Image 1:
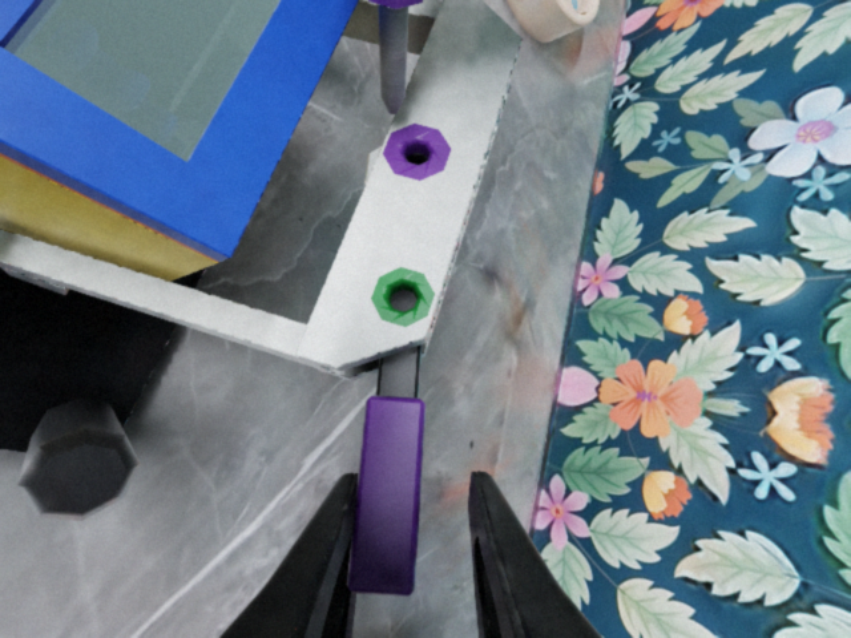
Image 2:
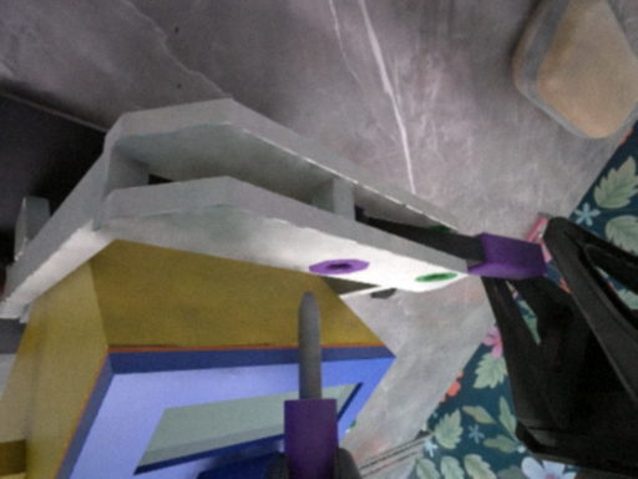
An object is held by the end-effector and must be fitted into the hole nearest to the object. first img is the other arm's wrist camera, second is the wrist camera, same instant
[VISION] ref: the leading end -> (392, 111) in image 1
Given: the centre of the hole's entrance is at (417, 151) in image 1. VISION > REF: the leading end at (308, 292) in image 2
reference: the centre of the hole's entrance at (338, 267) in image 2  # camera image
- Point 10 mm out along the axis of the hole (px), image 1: (416, 122)
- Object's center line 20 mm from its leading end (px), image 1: (393, 30)
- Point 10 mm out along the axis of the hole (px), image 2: (341, 302)
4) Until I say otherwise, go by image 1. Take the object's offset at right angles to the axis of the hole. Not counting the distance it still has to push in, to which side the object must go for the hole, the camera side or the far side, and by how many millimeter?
To the camera side, 7.4 mm.
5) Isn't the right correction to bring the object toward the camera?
Yes
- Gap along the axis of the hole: 6.1 mm
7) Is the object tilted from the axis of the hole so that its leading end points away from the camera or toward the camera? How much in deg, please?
Toward, 4 degrees
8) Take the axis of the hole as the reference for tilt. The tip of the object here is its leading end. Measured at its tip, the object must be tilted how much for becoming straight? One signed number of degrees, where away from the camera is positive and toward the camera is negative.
+4°
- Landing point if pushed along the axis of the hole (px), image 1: (394, 129)
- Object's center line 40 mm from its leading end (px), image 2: (311, 452)
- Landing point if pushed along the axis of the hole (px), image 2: (307, 271)
